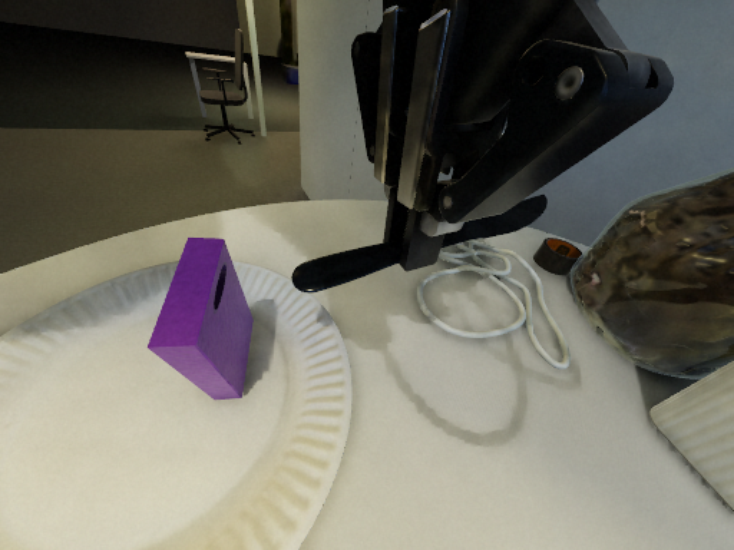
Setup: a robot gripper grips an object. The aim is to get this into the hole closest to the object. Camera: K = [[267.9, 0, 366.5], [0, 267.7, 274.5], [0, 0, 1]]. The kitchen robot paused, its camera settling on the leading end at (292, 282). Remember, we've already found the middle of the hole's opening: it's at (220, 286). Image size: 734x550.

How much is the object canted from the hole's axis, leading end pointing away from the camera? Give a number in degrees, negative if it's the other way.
-6
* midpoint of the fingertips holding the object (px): (408, 254)
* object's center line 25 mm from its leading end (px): (338, 268)
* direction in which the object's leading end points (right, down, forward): [-0.91, 0.29, -0.29]
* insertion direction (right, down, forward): [-0.98, -0.01, -0.20]
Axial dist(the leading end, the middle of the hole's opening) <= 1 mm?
no
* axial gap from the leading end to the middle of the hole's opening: 32.9 mm
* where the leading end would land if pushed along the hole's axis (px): (221, 282)
